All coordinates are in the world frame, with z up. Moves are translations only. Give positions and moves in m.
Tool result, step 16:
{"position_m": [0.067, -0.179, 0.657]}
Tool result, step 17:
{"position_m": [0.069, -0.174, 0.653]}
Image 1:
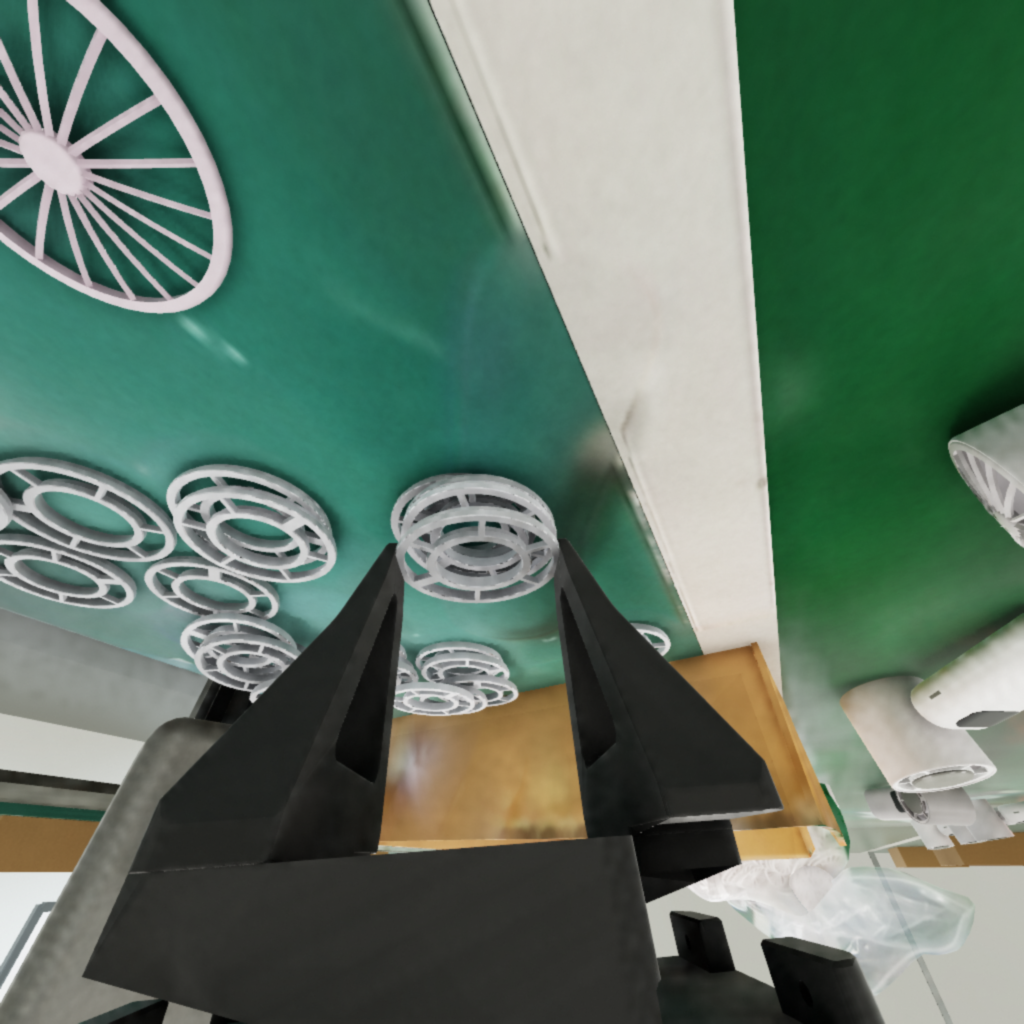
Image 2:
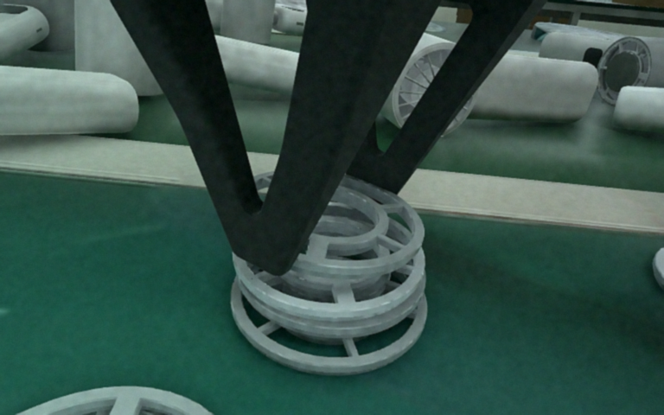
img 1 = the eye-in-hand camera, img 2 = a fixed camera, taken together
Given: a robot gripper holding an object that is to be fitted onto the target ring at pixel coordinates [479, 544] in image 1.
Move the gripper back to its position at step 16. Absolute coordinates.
[0.067, -0.179, 0.657]
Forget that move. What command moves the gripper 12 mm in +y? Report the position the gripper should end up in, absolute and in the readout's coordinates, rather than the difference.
[0.069, -0.162, 0.653]
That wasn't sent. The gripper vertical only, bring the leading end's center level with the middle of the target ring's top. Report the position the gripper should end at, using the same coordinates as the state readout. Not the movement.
[0.069, -0.174, 0.647]
